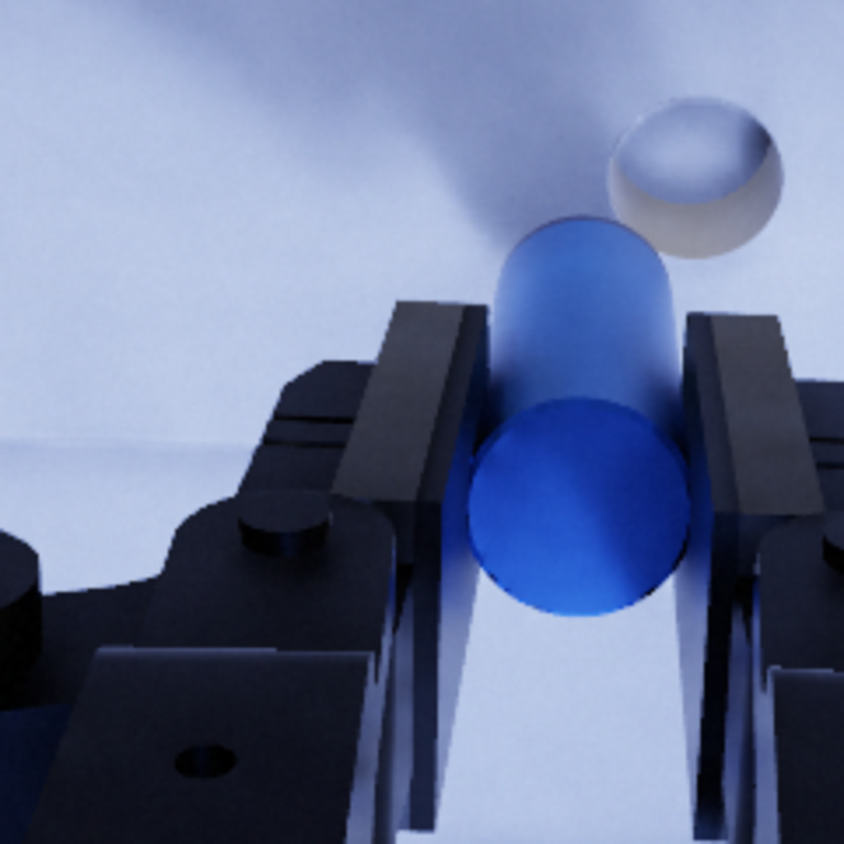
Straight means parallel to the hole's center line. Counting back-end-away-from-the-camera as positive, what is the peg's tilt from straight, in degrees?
-8 degrees
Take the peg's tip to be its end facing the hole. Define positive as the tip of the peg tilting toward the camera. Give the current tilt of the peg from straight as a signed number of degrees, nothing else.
-8
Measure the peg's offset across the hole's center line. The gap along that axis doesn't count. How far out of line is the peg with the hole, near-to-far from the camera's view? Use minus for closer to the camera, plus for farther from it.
+4.9 mm
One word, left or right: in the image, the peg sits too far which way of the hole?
left
